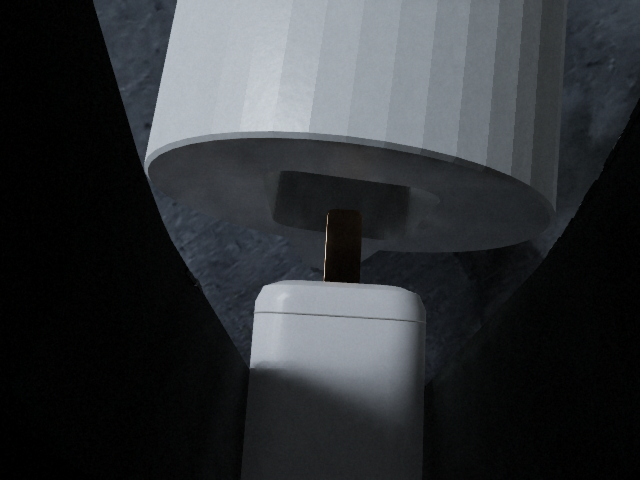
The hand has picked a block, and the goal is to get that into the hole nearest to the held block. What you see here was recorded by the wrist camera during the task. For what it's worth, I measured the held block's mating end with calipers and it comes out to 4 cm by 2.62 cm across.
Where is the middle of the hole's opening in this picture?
[344, 212]
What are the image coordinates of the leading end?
[344, 218]
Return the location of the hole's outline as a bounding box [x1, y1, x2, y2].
[259, 165, 449, 242]
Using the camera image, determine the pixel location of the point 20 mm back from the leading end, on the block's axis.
[338, 328]
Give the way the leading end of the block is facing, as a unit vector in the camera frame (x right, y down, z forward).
[0.06, -0.98, 0.19]
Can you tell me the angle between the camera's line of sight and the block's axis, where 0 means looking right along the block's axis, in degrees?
77
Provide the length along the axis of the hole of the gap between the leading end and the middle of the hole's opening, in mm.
1.6
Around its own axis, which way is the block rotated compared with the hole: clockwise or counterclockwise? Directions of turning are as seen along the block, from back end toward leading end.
counterclockwise
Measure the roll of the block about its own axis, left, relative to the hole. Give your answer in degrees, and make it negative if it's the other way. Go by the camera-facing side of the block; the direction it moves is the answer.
3
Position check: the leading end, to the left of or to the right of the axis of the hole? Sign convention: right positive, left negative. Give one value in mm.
0.2
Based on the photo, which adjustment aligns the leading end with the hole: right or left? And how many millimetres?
0.2 mm left
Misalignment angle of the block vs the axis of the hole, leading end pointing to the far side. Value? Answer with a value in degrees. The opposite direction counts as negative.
0
